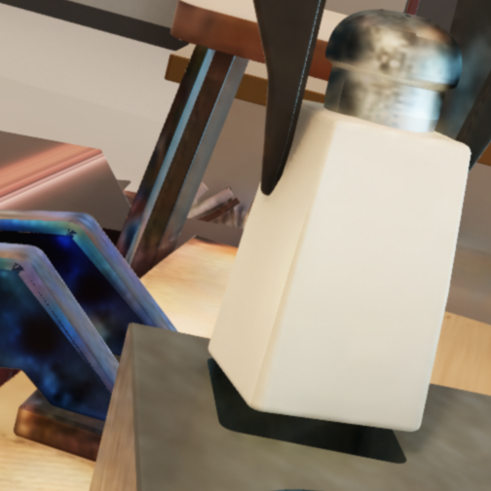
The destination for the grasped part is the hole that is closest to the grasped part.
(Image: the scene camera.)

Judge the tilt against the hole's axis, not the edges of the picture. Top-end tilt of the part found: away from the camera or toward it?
The top end is tilted 3.7° away from the camera.
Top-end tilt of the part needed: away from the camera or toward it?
The top end needs tilting 3.7° toward the camera.
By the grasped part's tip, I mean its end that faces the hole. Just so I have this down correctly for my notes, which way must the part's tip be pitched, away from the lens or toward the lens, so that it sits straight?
Away
